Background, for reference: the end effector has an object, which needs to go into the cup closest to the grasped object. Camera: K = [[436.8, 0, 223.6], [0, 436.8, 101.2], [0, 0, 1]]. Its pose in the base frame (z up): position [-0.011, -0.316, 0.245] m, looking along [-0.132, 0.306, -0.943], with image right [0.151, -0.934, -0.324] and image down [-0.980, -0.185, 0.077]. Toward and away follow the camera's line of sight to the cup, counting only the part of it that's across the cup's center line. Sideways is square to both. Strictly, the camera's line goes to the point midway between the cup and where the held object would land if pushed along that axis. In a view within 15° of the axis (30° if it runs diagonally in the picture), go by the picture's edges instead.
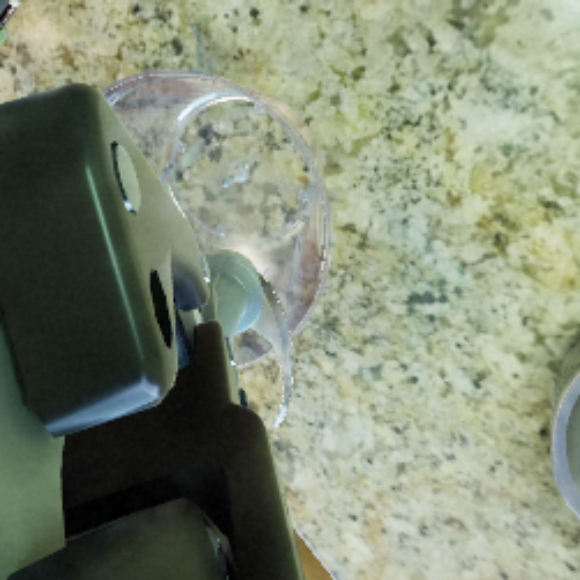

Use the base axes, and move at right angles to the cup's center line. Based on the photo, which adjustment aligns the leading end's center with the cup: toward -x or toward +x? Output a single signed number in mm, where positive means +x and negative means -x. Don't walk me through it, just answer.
8.7
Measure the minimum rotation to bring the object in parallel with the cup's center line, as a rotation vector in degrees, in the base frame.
[-7, -4, 0]
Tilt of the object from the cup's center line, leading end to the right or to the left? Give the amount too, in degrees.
Left, 3.7°
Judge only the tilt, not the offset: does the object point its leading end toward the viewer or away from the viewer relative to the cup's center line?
Away
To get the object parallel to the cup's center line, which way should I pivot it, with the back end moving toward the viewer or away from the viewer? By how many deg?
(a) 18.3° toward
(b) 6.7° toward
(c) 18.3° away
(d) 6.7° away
d
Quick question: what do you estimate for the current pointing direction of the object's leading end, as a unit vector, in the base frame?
[-0.06, 0.12, -0.99]
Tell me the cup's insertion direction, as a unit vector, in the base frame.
[0.00, 0.00, -1.00]
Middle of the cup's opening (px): (173, 223)
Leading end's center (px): (229, 283)
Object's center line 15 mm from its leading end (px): (220, 302)
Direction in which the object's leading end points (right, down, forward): [0.20, -0.03, 0.98]
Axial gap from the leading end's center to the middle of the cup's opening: 17.0 mm
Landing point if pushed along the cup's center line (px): (241, 264)
